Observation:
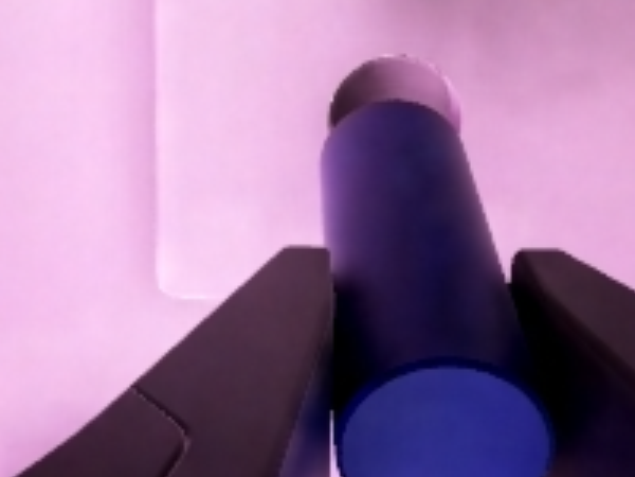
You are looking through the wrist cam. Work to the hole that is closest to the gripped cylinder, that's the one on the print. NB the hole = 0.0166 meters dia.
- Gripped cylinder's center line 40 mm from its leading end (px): [425, 381]
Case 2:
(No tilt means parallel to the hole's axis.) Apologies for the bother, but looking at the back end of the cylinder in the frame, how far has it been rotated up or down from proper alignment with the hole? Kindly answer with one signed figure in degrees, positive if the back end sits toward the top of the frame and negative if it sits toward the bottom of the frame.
-13.9°
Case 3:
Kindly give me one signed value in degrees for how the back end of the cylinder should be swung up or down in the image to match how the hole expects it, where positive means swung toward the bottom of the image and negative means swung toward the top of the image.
-13.9°
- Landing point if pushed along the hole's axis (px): [381, 130]
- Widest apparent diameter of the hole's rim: 132 px
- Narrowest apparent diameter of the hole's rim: 129 px
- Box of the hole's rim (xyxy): [329, 55, 461, 186]
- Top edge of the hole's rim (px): [396, 55]
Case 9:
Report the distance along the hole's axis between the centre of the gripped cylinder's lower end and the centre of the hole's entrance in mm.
Hard to tell when looking along the axis: probably 19 to 35 mm. A side view would settle it.
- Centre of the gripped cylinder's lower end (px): [392, 165]
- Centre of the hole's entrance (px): [394, 121]
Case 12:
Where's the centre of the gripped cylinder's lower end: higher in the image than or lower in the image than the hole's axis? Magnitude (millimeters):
Lower, 1.1 mm
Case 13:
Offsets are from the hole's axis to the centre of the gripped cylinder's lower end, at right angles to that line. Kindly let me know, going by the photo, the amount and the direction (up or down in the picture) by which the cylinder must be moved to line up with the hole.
Up, 1.1 mm
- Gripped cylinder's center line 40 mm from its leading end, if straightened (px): [421, 270]
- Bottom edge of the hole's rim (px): [393, 186]
